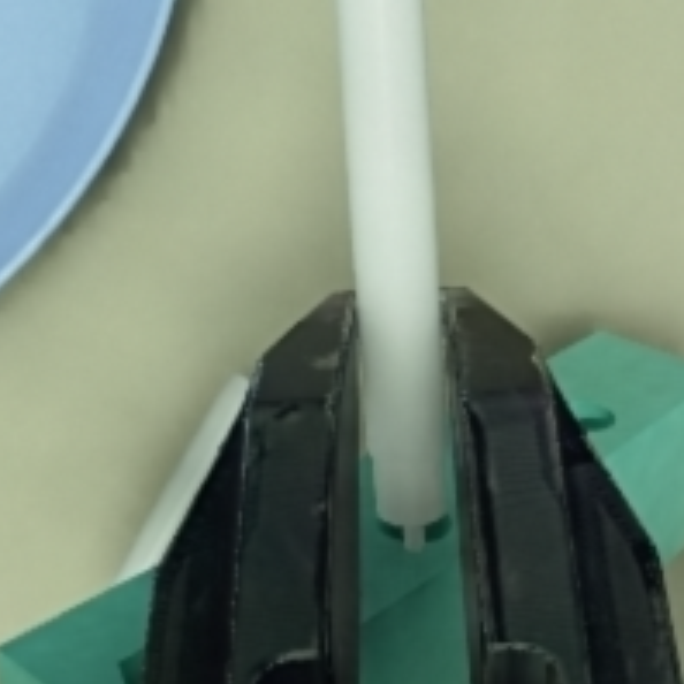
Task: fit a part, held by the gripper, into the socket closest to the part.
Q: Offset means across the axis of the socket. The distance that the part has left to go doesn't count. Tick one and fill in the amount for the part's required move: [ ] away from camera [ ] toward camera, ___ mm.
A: Away from camera, 9.2 mm
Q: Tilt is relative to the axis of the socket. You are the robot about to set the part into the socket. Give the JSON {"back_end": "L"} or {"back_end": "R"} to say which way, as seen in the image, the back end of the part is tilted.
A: {"back_end": "L"}
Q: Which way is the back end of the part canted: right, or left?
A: It's canted left.
